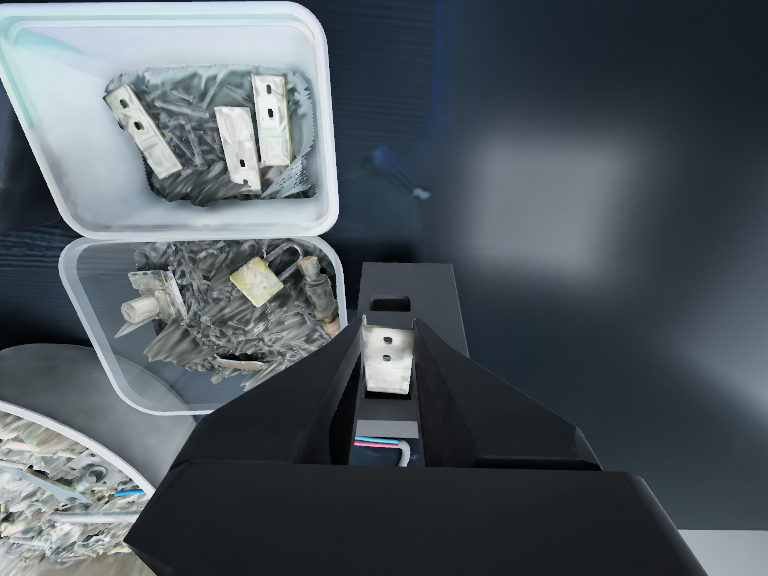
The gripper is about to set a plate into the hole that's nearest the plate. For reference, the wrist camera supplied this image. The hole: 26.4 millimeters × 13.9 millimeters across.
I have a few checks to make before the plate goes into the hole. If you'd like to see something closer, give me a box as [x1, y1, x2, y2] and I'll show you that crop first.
[330, 310, 460, 440]
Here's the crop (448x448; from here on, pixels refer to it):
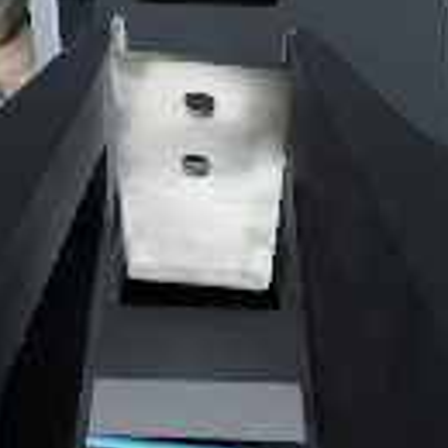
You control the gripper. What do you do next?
Roll the plate 3.7° counterclockwise, as seen from its tail end. Then slide it straight in.
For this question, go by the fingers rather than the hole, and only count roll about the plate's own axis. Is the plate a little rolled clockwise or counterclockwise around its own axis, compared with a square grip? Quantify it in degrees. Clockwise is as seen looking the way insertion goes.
4.4° clockwise
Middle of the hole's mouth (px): (199, 262)
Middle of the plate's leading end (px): (200, 259)
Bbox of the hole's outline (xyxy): [109, 219, 288, 310]
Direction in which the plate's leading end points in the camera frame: [0.00, 0.68, 0.73]
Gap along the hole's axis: 2.8 mm
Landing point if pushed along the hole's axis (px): (200, 268)
